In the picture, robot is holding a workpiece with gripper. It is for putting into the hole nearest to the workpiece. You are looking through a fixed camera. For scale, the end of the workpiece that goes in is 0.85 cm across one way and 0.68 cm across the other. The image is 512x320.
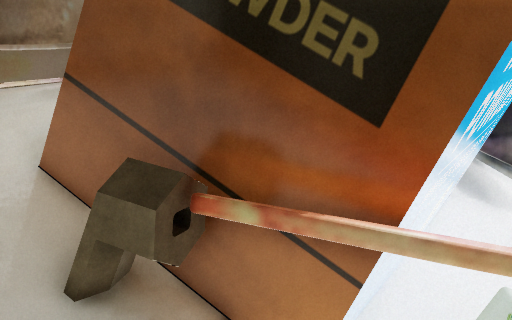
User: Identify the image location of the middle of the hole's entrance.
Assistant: (181, 221)
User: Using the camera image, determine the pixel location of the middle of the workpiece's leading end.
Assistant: (191, 201)
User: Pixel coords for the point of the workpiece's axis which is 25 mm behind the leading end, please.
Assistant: (260, 214)
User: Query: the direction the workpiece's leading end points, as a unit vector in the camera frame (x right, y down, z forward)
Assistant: [-0.94, -0.15, 0.32]
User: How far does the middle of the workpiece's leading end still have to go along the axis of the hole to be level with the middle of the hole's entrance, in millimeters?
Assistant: 2 mm
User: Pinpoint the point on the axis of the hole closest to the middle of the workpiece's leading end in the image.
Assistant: (187, 223)
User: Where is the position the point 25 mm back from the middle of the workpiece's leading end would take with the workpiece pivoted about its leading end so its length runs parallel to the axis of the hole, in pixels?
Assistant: (255, 221)
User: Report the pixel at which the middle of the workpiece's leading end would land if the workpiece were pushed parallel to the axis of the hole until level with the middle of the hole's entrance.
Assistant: (186, 200)
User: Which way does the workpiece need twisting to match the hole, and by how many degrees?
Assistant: Counterclockwise, 15°
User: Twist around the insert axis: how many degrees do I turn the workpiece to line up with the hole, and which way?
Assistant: 15°, counterclockwise
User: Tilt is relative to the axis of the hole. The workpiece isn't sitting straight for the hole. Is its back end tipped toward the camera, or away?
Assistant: Away
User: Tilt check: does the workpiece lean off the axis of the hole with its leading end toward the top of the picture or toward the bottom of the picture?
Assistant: down
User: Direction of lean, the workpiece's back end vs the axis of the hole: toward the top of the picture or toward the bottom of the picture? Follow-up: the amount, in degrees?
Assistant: 6° up
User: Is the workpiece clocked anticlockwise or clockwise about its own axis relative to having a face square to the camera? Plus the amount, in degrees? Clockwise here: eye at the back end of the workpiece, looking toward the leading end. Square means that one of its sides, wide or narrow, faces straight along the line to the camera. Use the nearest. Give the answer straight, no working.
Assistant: 7° anticlockwise
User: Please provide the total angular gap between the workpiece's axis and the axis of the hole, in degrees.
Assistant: 9
